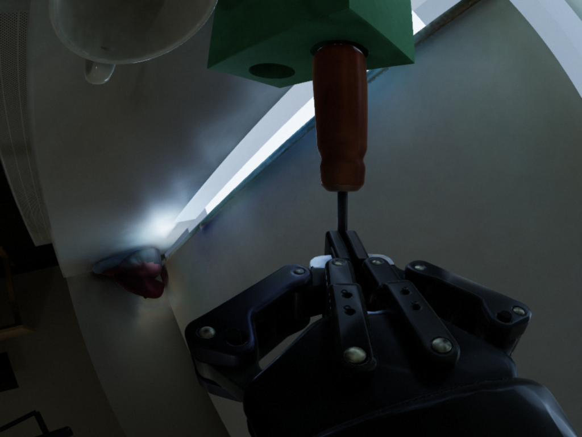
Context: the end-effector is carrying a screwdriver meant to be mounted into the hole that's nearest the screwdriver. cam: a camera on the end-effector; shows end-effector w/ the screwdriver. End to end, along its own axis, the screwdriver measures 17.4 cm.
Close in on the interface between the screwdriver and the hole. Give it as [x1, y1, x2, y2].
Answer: [210, 0, 510, 300]
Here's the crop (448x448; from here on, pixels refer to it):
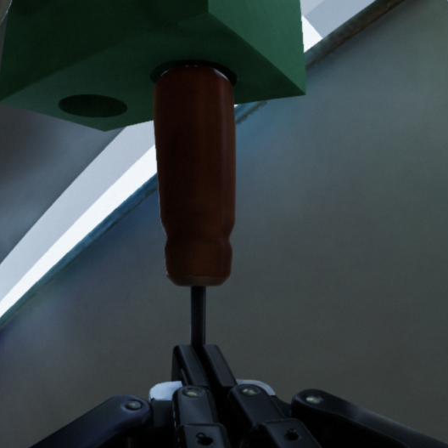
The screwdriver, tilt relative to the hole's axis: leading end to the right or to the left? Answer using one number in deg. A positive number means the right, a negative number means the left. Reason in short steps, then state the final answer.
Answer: Leading end at (192, 81)
50 mm back along its center line: (197, 193)
If it were straight, that would be at (188, 195)
The difference has a component of 8.7 px to the right
At about 2.52 px/mm, that's 8.7 / 2.52 = 3.5 mm
Its tail end leans asin(3.5 / 50) = 4° that way, so its leading end points to the left
Final answer: -4
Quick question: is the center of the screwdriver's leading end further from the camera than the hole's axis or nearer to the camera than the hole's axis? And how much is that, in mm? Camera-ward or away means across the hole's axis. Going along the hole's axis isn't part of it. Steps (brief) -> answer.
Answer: Leading end at (192, 81), hole at (193, 78)
Gap along the axis ≈ 4.0 mm
Pushed straight in, it lands at (192, 73)
Its miss has a component of 5.0 px nearer to the camera
Scale that way ≈ 0.93 px/mm
Offset = 5.0 / 0.93 = 5.4 mm
Final answer: nearer, 5.4 mm
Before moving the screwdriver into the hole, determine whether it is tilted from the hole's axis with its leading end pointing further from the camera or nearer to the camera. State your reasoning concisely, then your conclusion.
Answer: If it were straight, the screwdriver would be seen about 66° from end-on
It's seen about 61° from end-on
Its tail end leans 66 - 61 = 5° nearer to the camera, so its leading end points further from the camera
Final answer: further
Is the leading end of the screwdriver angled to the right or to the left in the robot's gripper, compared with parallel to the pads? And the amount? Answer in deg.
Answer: 0 degrees
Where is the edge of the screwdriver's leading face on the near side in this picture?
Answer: (192, 63)
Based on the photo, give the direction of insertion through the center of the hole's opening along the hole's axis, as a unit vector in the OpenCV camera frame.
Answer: [0.06, -0.99, -0.15]
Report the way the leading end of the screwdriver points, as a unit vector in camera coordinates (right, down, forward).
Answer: [0.00, -1.00, -0.04]
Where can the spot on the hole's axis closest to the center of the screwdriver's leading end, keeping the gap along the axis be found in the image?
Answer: (193, 86)
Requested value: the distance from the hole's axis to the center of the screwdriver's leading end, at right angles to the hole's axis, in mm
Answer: 5.4 mm
